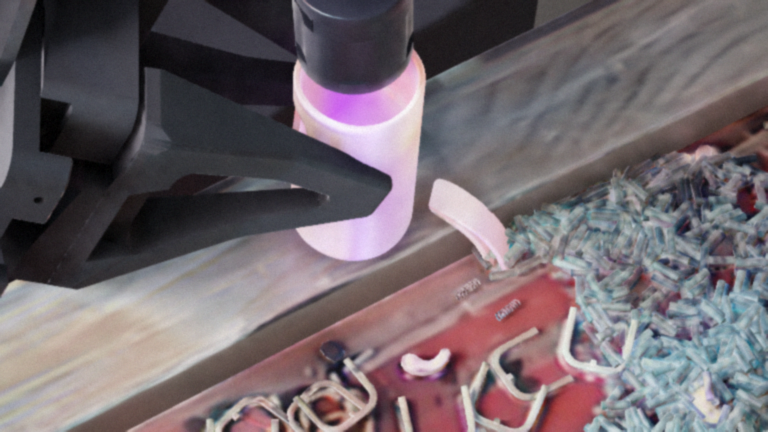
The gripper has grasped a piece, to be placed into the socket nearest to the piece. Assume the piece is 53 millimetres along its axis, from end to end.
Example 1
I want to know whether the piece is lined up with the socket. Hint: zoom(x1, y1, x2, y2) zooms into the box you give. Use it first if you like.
zoom(190, 0, 410, 220)
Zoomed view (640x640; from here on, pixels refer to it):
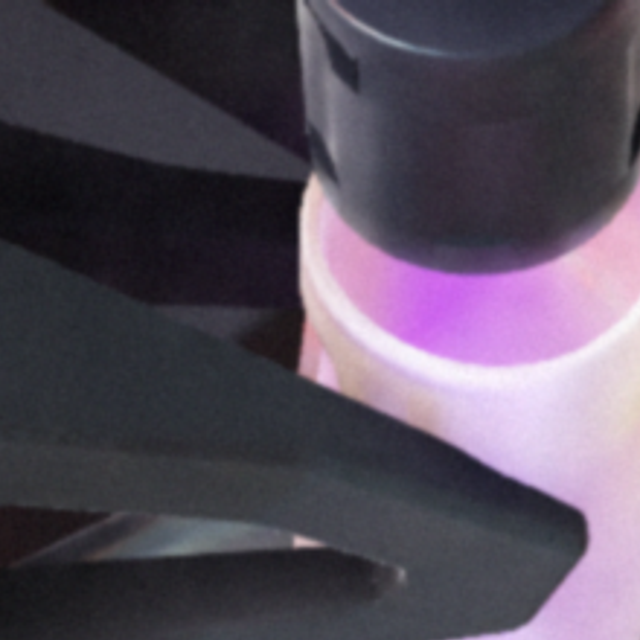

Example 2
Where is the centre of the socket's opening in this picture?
[493, 222]

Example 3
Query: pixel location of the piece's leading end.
[479, 138]

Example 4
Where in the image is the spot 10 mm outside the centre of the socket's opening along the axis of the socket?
[497, 148]

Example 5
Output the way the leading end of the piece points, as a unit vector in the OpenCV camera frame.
[0.01, 0.50, 0.87]

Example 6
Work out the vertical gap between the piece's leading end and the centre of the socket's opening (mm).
8.4 mm

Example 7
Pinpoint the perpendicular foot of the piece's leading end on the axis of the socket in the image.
[497, 160]

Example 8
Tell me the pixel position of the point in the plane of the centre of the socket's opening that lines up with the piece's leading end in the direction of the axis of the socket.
[475, 199]

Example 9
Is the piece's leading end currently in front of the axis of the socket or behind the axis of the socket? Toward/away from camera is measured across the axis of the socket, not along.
Behind

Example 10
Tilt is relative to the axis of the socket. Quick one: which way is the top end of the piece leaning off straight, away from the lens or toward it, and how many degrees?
Toward the lens, 3°

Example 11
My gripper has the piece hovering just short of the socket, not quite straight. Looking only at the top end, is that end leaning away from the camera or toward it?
Toward the camera.
